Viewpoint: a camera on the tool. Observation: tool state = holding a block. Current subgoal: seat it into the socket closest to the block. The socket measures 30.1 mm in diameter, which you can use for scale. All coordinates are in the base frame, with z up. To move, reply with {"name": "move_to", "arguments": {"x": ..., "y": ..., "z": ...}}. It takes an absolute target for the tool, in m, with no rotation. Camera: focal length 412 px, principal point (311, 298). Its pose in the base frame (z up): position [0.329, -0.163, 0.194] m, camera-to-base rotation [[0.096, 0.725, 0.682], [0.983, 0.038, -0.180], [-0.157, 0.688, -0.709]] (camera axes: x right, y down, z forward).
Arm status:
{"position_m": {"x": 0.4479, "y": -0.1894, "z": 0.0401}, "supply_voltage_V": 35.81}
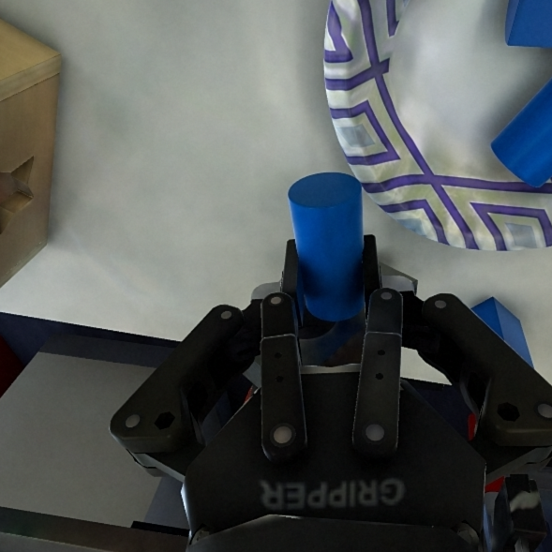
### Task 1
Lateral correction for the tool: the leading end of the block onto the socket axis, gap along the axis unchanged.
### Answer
{"name": "move_to", "arguments": {"x": 0.4479, "y": -0.2040, "z": 0.0430}}
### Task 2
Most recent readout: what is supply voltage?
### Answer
35.81 V
